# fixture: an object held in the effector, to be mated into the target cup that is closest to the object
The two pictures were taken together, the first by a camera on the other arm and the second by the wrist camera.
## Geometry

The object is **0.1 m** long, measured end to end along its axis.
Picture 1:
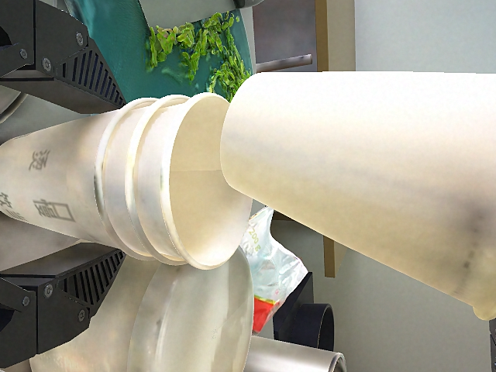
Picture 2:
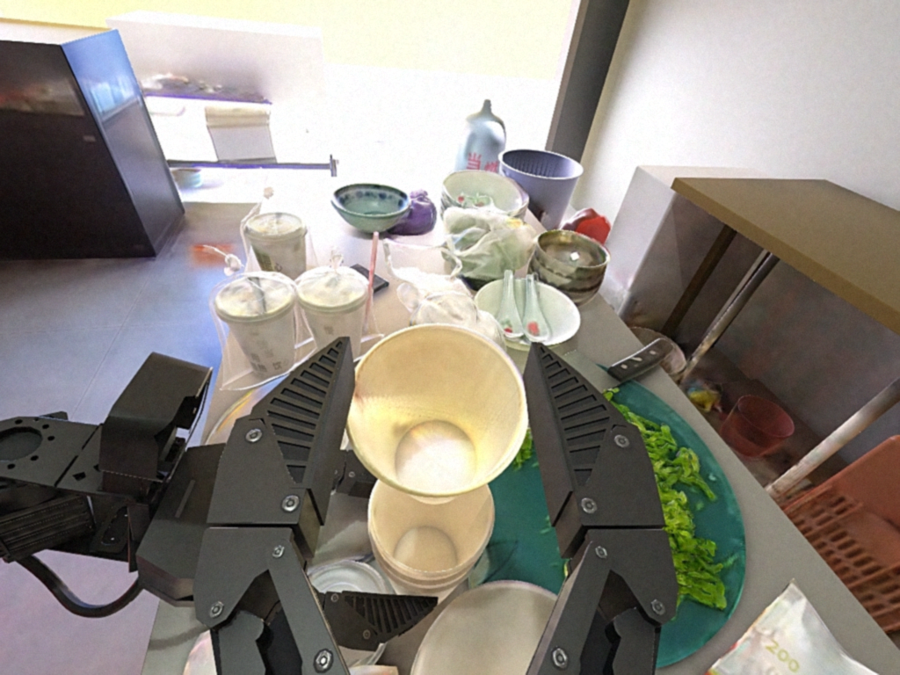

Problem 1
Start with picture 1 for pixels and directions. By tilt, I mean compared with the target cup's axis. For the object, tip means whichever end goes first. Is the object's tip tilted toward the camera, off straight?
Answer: No.
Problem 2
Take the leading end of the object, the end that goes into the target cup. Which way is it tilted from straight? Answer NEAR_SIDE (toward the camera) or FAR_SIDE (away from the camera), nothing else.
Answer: FAR_SIDE
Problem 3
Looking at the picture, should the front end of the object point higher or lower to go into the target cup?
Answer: lower
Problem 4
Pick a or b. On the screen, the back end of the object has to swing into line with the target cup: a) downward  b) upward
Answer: b
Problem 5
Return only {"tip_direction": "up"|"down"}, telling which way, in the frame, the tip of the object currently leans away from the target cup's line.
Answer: {"tip_direction": "up"}
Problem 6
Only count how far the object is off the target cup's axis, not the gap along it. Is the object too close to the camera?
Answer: No.
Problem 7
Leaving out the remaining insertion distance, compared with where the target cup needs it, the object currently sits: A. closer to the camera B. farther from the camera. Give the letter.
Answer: B
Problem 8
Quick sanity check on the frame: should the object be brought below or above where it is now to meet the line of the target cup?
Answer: Below
